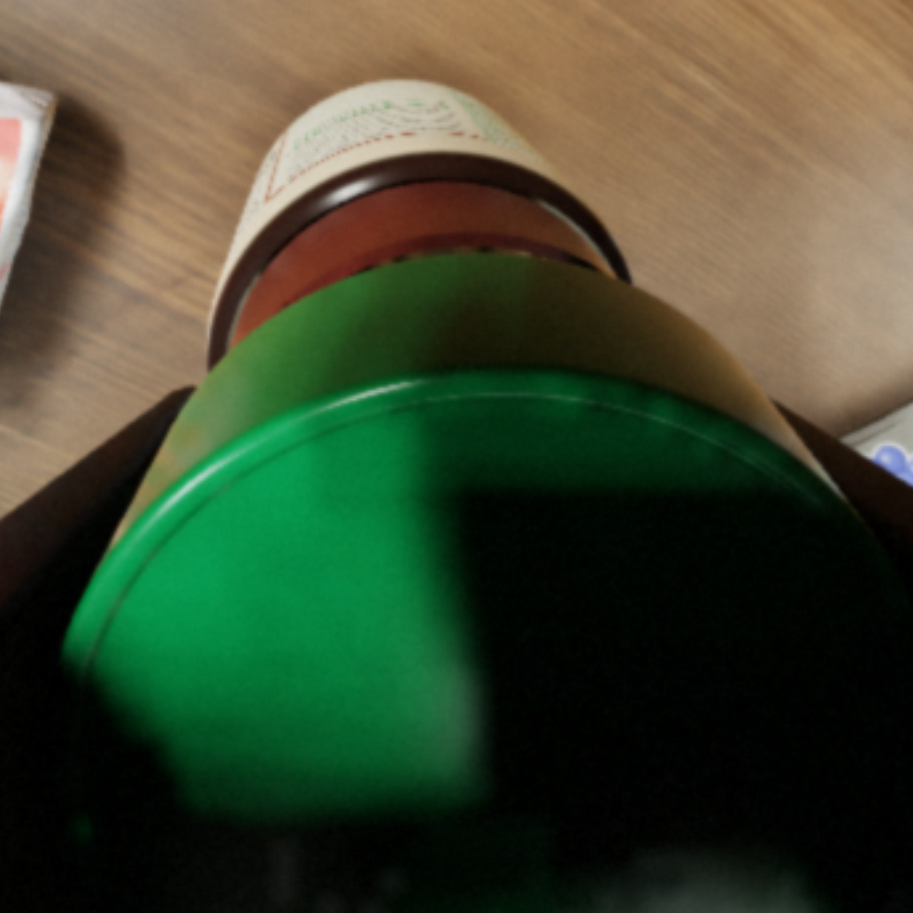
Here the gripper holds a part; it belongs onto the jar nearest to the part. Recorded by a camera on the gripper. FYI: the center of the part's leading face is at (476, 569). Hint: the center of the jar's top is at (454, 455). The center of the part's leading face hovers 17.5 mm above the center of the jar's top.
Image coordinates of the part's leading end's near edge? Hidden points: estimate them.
(407, 259)

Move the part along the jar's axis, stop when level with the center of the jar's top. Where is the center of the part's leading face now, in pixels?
(449, 453)

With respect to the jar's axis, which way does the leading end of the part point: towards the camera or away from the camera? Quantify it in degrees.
away, 4.8°

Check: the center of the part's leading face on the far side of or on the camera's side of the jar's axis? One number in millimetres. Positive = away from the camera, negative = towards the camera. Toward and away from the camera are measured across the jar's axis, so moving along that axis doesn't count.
-0.4
